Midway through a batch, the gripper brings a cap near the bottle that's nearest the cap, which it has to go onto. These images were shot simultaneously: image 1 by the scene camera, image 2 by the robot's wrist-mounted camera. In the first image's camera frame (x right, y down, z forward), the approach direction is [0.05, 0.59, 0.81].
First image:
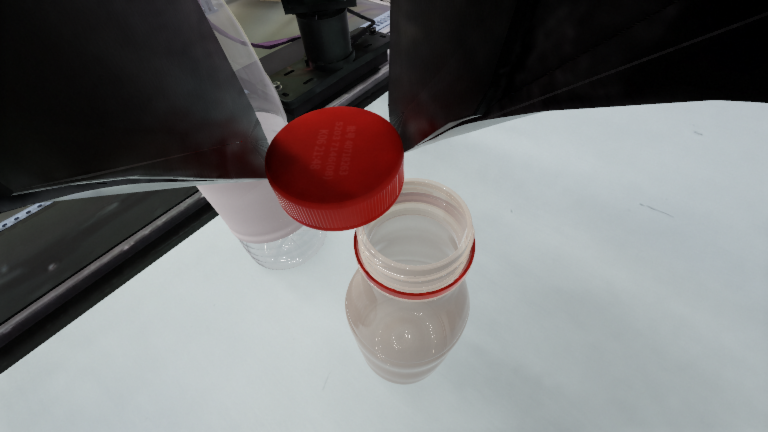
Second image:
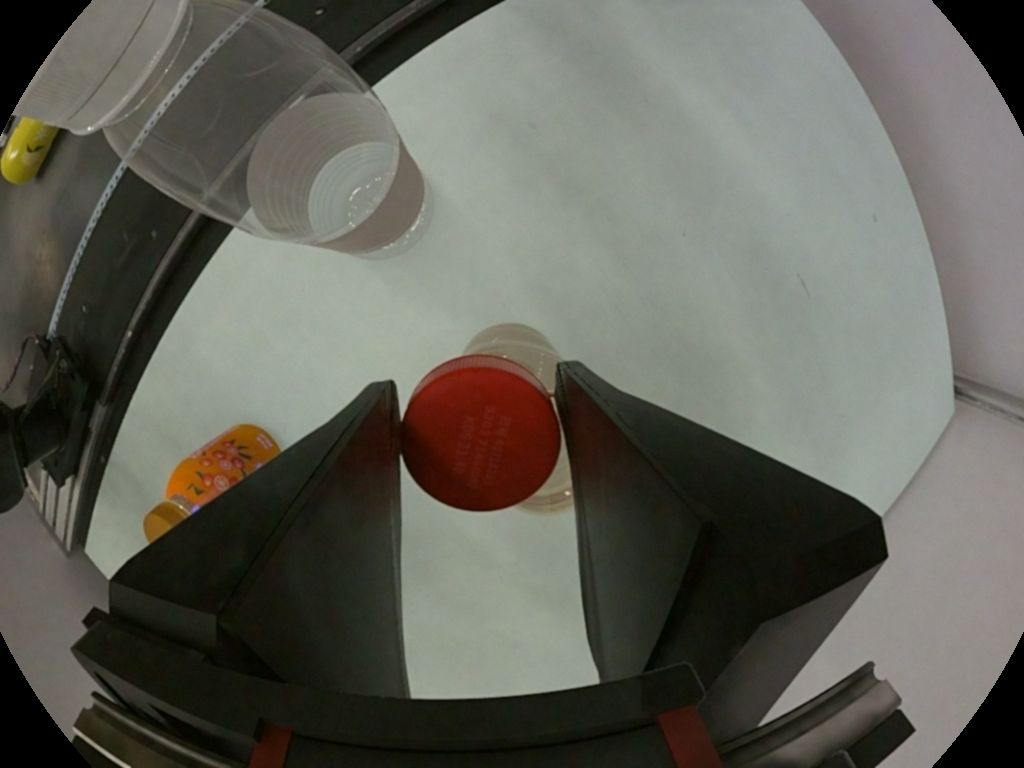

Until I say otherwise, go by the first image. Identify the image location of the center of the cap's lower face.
[340, 176]

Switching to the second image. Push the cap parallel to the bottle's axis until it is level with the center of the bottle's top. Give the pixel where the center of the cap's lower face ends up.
[480, 419]

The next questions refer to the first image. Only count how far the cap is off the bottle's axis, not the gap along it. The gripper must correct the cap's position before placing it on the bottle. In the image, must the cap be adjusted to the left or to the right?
To the right

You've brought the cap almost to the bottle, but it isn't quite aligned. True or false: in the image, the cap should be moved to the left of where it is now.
False

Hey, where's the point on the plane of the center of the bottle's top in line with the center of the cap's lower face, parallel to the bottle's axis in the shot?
[343, 189]

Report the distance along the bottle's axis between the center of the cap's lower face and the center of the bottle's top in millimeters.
6 mm

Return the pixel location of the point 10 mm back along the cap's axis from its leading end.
[334, 153]

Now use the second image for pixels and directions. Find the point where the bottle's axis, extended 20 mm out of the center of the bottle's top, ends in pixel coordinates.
[562, 505]

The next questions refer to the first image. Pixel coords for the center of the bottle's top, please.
[414, 218]

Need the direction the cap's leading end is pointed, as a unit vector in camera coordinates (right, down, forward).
[0.04, 0.54, 0.84]

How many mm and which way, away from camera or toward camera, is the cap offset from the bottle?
15 mm away from the camera.

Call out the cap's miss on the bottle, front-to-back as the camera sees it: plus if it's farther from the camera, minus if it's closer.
+15 mm

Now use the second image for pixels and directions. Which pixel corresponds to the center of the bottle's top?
[550, 469]

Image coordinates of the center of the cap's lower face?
[480, 427]

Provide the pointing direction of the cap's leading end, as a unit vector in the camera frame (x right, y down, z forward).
[-0.07, -0.32, 0.95]

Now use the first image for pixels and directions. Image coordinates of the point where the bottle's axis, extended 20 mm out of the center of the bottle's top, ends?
[418, 171]

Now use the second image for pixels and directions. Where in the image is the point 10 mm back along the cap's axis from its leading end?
[480, 445]

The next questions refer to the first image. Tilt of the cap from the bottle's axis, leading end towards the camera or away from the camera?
away

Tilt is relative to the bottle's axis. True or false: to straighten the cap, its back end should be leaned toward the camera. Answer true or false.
false

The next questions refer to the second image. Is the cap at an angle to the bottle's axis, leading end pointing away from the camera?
no

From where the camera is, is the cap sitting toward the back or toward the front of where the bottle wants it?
front

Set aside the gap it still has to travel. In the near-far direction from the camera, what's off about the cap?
It's too near the camera.
